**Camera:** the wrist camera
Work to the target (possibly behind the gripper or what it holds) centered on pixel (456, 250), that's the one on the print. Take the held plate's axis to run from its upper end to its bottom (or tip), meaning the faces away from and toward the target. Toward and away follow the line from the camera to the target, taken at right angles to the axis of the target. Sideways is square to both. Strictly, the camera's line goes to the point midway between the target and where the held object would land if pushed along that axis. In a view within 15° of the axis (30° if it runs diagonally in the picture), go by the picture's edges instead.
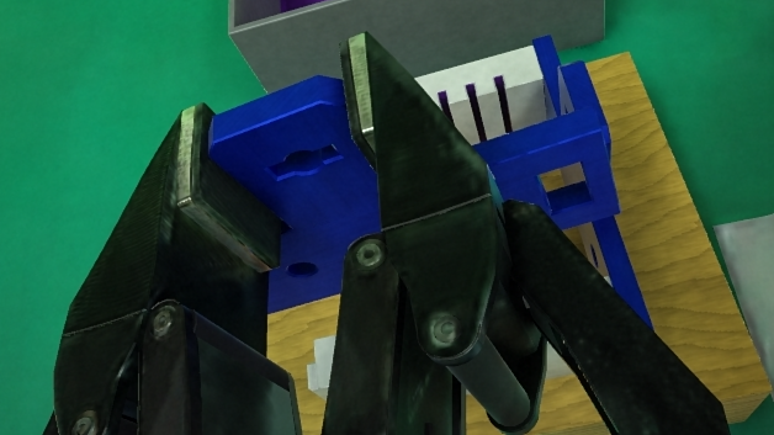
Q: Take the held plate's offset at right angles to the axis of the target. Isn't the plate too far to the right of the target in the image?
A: No
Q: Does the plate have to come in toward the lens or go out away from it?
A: out
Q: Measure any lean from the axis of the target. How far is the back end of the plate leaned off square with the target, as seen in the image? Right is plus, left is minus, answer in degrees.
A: -7°
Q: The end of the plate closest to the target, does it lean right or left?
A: It leans right.
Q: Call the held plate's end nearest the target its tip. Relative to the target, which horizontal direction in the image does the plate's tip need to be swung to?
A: Left
